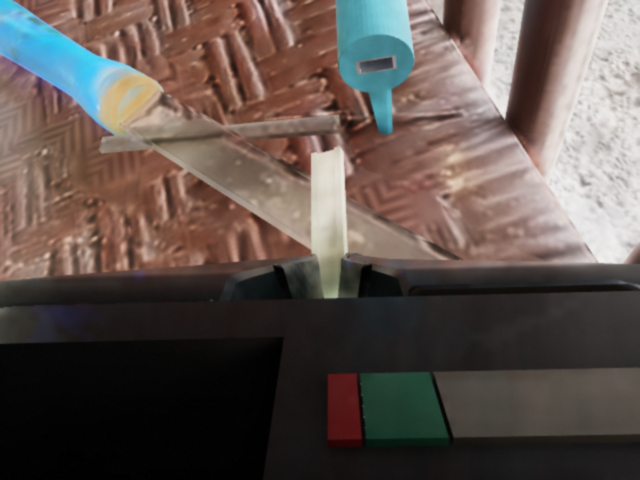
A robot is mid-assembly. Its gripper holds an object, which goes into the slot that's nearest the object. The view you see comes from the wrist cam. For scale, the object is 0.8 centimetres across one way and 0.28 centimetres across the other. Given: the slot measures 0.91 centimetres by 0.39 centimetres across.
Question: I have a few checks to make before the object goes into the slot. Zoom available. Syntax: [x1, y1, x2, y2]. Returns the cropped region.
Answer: [200, 0, 460, 260]
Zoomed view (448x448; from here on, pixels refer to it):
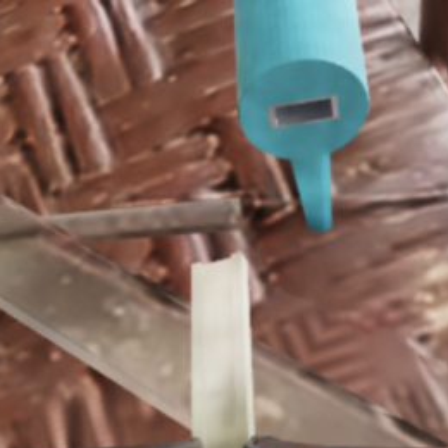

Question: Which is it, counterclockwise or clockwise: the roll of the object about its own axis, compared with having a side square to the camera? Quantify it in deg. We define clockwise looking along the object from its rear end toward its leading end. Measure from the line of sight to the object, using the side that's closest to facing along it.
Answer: 20 degrees counterclockwise

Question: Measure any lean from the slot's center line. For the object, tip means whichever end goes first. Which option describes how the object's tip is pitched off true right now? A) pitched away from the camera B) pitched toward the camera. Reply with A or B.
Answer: B

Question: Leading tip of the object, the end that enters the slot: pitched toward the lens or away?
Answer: Toward the lens

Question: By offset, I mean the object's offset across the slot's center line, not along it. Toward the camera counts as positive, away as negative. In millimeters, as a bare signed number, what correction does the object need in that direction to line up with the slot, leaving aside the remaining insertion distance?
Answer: 4

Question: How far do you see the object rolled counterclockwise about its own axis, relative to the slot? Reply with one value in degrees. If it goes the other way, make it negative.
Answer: 10

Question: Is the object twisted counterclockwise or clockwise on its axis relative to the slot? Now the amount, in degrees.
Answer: 10 degrees counterclockwise

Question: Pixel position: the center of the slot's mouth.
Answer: [303, 112]

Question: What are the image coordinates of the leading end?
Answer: [219, 263]

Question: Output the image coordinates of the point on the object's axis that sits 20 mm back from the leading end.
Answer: [222, 378]

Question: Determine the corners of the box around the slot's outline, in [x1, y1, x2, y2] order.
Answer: [273, 98, 333, 126]

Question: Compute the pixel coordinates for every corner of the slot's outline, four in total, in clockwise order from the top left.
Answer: [273, 107], [331, 98], [333, 117], [276, 126]

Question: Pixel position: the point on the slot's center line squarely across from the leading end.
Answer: [315, 241]

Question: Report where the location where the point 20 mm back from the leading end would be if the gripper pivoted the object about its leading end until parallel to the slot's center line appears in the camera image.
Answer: [221, 375]

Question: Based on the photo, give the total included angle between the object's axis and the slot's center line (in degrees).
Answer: 2
